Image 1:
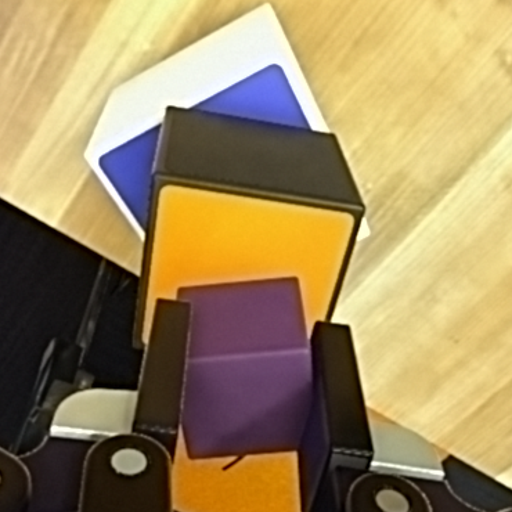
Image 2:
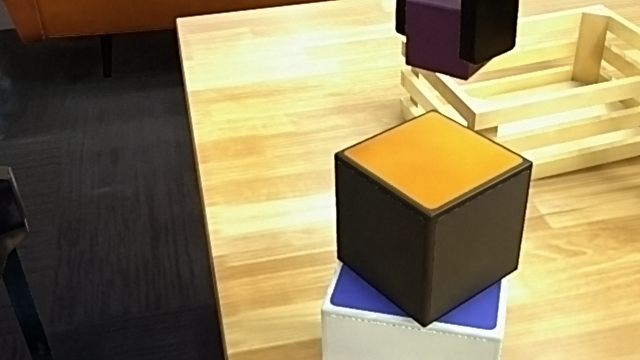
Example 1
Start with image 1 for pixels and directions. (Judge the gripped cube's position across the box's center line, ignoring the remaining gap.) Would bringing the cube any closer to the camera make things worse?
Yes

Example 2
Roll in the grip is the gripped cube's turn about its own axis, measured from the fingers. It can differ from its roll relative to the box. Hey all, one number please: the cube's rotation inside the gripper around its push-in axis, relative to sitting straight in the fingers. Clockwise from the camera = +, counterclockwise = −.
-16°

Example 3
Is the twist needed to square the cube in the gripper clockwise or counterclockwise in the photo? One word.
clockwise

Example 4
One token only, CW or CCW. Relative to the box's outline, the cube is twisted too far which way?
CCW
